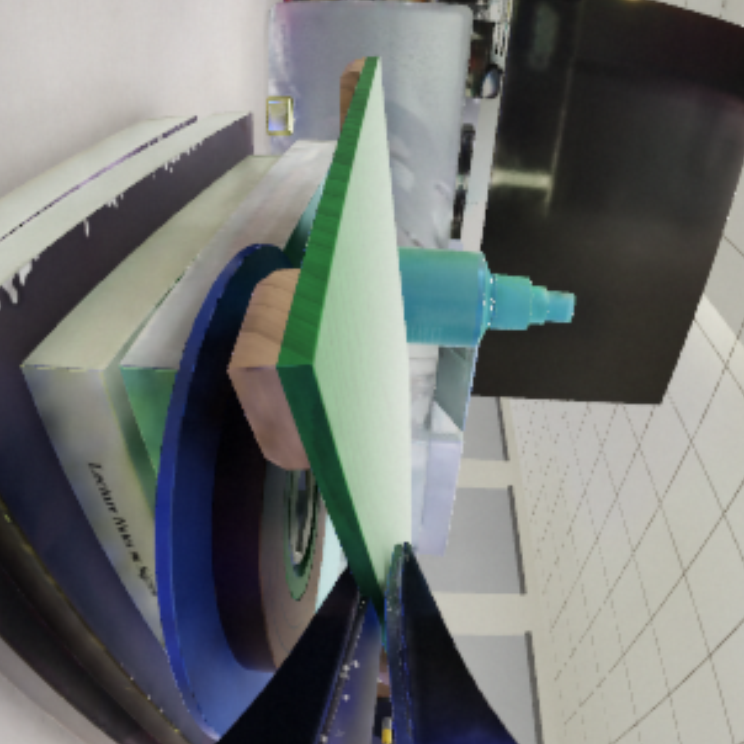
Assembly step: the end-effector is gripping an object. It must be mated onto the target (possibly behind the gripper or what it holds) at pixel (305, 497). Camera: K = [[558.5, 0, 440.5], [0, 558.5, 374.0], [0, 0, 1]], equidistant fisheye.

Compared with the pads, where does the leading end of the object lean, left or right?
Left
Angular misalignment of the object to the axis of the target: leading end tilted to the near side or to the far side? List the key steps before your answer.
If it were straight, the object would be seen about 84° from end-on
It's seen about 81° from end-on
Its back end leans 84 - 81 = 3° to the near side, so its leading end points to the far side
=> Far side
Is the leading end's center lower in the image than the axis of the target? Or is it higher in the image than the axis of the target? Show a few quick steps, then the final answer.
Leading end at [353, 372], target at [305, 497]
Gap along the axis ≈ 11.1 mm
Pushed straight on, it lands at [311, 369]
Its miss has a component of 129.0 px toward the top of the picture
Scale that way ≈ 3.81 px/mm
Offset = 129.0 / 3.81 = 33.9 mm
=> Higher
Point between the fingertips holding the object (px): [376, 556]
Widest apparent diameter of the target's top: 358 px
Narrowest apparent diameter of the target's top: 64 px
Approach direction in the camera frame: [-1.00, -0.06, -0.06]
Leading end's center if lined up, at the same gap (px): [347, 501]
